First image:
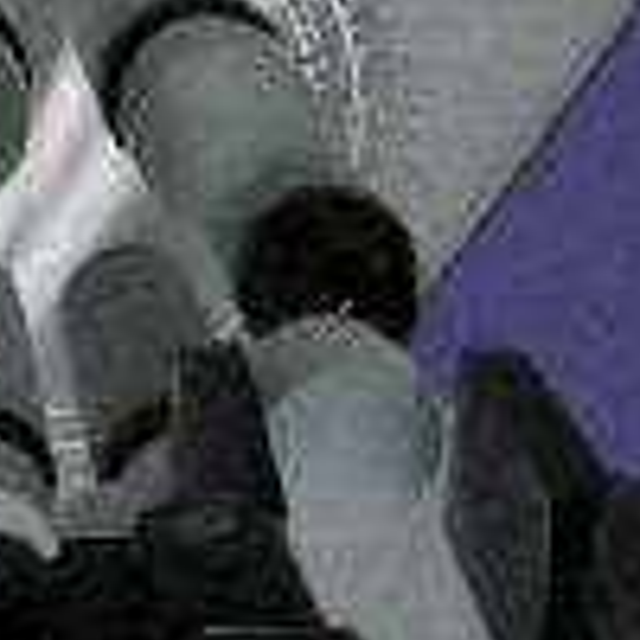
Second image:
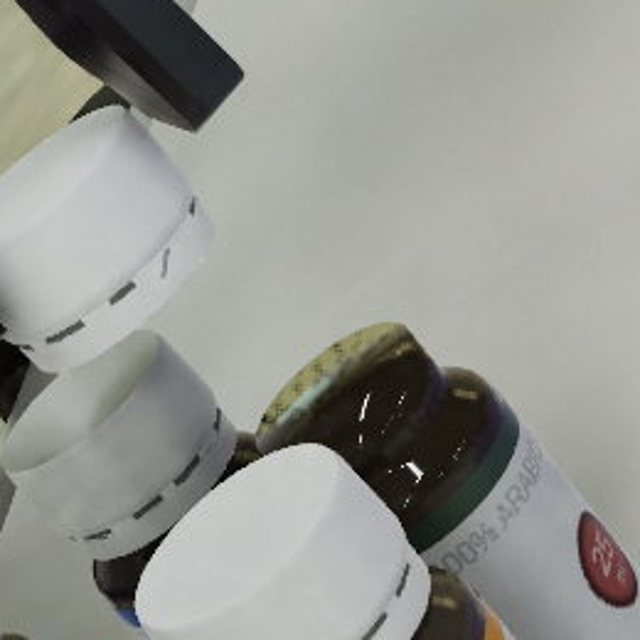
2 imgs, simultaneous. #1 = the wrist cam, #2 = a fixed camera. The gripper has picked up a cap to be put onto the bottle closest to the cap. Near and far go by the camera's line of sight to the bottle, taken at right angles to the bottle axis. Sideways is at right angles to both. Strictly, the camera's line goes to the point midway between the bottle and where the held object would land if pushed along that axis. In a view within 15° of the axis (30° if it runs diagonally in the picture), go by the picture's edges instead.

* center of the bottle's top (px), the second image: [332, 388]
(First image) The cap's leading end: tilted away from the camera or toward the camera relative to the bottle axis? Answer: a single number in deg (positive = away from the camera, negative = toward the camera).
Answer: 1
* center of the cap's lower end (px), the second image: [127, 295]
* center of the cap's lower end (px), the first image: [315, 401]
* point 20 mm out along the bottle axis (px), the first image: [394, 383]
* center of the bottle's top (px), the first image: [348, 312]
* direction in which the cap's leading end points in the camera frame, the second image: [0.60, 0.71, 0.38]
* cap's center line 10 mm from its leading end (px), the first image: [338, 441]
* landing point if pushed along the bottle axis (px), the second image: [266, 456]
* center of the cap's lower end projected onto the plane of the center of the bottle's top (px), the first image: [276, 327]
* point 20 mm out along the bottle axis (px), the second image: [201, 231]
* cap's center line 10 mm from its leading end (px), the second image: [55, 211]
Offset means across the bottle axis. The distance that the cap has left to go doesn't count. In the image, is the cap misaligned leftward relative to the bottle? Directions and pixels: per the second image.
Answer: Yes
